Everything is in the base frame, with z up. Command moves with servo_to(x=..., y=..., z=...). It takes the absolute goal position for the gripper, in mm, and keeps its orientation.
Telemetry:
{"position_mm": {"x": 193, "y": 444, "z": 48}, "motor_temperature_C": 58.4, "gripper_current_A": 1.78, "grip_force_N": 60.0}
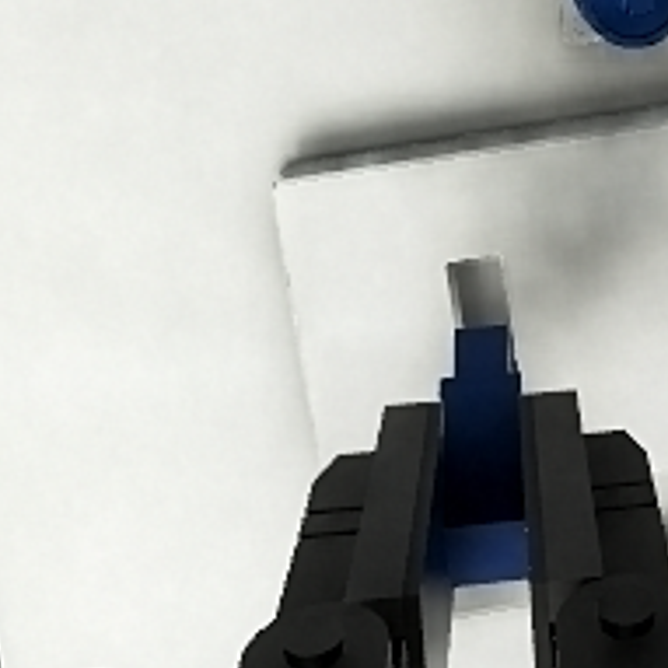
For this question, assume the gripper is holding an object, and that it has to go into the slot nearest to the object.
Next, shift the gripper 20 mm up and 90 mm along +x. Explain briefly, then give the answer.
Now at {"x": 193, "y": 444, "z": 48}
Move by {"x": 90, "y": 0, "z": 20}
x: 193 + 90 = 283
y: 444 + 0 = 444
z: 48 + 20 = 68
=> servo_to(x=283, y=444, z=68)
